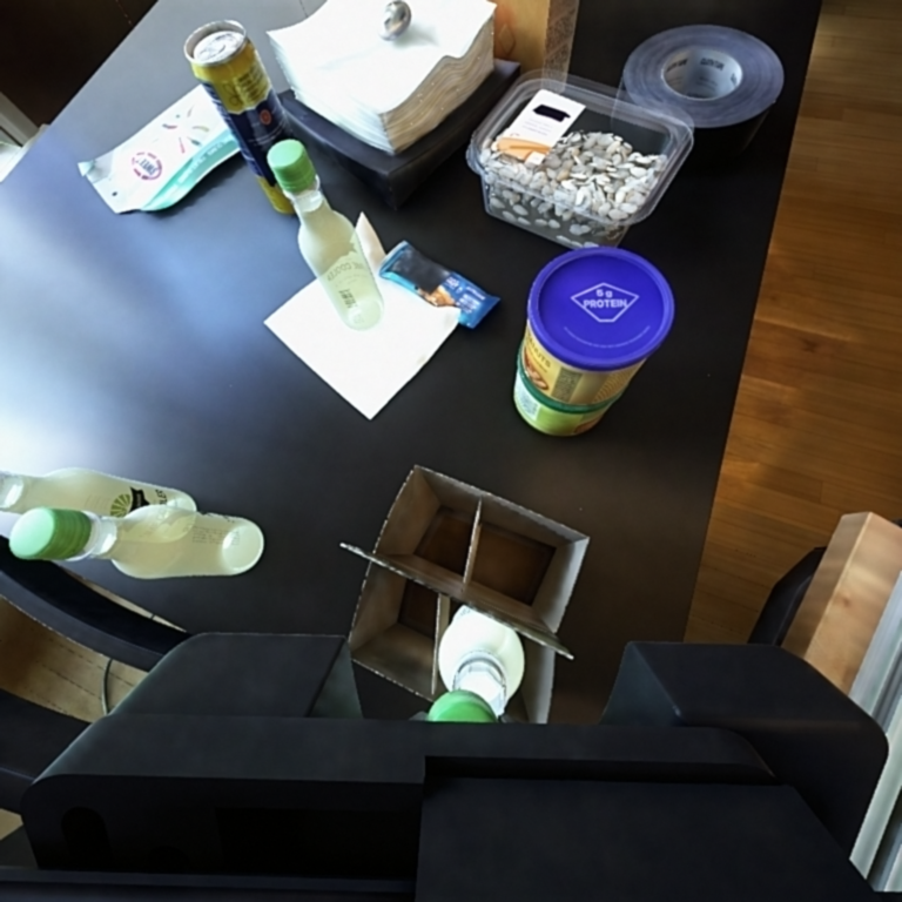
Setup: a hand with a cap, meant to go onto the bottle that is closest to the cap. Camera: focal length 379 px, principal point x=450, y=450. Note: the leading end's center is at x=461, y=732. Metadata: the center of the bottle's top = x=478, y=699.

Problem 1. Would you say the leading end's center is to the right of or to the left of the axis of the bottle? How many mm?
Left, 4.8 mm
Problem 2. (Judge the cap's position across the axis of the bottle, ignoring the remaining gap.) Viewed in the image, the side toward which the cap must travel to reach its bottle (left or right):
Right
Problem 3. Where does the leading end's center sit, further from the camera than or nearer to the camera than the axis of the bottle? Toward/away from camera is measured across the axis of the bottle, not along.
Further
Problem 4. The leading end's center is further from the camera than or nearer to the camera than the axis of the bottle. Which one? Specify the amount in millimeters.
Further, 5.5 mm
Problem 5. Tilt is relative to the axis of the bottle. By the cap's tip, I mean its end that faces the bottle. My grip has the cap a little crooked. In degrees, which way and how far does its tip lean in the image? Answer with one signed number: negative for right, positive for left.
5°
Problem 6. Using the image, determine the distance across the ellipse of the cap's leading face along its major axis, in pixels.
90 px
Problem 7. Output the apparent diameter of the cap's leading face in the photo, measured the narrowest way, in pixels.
74 px
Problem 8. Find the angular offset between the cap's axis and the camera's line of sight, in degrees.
15°
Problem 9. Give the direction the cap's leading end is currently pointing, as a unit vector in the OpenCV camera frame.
[-0.02, 0.38, 0.93]
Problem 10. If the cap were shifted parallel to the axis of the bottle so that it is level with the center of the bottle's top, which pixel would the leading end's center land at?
x=464, y=713
